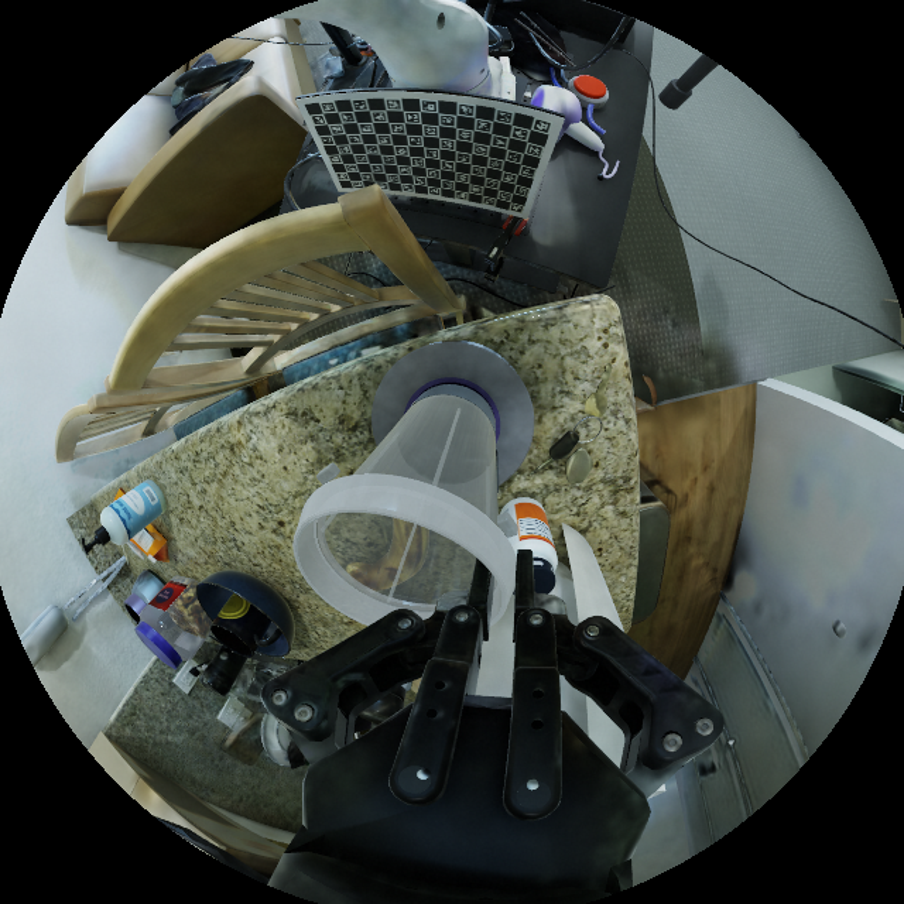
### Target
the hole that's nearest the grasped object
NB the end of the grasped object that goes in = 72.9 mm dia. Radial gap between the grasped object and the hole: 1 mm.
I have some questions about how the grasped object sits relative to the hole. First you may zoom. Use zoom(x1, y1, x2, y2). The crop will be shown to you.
zoom(250, 340, 610, 700)
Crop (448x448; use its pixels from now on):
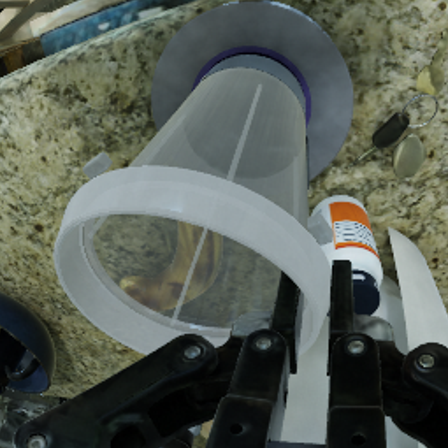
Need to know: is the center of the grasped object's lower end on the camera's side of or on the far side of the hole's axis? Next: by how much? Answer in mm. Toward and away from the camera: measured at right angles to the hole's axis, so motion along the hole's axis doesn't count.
camera's side, 4.4 mm
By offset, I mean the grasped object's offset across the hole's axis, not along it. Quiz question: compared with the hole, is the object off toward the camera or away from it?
Toward it
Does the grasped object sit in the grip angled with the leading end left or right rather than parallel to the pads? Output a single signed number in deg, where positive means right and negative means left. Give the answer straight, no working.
-0.4
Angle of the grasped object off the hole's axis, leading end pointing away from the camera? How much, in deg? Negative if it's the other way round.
-10.2
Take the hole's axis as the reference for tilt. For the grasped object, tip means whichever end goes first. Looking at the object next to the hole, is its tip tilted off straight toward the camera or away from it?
Its tip is tilted off toward the camera.
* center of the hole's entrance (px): (250, 106)
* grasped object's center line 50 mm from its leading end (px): (237, 145)
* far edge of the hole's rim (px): (234, 154)
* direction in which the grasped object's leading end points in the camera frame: [0.16, -0.52, 0.84]
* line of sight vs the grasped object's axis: 28.4°
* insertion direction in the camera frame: [0.09, -0.38, 0.92]
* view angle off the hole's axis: 18.5°
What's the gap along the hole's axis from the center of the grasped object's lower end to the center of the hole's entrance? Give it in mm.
Hard to tell at this size: probably 0 to 14 mm. A closer look would settle it.
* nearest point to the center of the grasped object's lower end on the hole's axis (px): (248, 110)
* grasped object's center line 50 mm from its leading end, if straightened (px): (242, 132)
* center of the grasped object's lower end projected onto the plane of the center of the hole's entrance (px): (252, 101)
